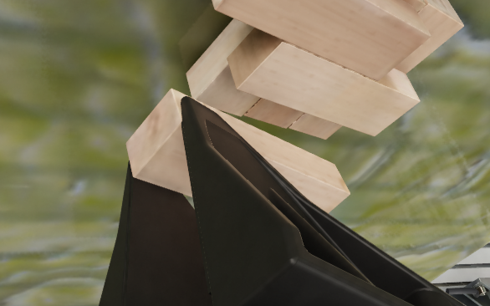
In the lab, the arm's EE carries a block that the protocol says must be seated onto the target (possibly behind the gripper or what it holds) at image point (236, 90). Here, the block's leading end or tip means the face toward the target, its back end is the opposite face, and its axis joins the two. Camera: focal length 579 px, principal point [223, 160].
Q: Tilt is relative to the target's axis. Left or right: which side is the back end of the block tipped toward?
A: Right
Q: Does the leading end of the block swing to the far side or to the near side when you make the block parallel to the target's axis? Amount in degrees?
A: Near side, 9°
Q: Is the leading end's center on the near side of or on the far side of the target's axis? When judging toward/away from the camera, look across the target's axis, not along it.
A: Near side
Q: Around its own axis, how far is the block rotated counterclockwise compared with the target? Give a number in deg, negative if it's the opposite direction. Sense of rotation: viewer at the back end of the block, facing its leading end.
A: -4
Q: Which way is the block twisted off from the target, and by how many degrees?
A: Clockwise, 4°
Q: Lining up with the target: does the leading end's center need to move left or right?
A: Right
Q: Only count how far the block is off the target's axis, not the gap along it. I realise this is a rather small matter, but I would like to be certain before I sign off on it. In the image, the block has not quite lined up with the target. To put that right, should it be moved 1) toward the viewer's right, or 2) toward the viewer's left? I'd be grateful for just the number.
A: 1
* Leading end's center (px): [239, 154]
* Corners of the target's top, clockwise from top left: [232, 58], [282, 78], [241, 118], [191, 102]
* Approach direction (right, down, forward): [-0.22, -0.81, 0.54]
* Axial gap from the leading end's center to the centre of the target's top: 32.8 mm
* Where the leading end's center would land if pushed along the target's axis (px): [218, 81]
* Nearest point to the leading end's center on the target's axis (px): [259, 161]
